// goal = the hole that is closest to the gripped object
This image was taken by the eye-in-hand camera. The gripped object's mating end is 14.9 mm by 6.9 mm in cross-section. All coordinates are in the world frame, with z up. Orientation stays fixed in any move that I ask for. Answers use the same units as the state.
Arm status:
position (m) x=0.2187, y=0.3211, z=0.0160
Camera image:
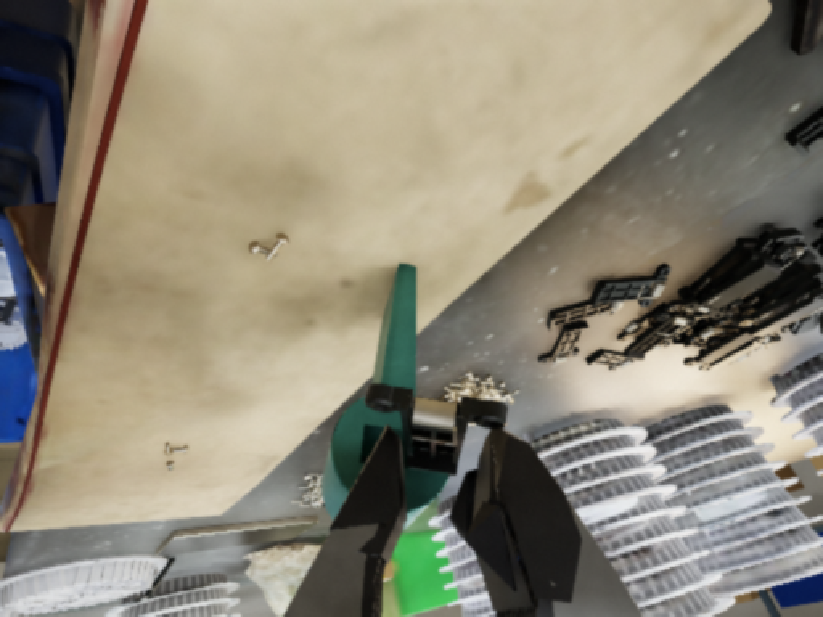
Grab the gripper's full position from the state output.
x=0.2187, y=0.3211, z=0.0160

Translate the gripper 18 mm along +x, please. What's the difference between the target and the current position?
x=0.0180, y=0.0000, z=0.0000
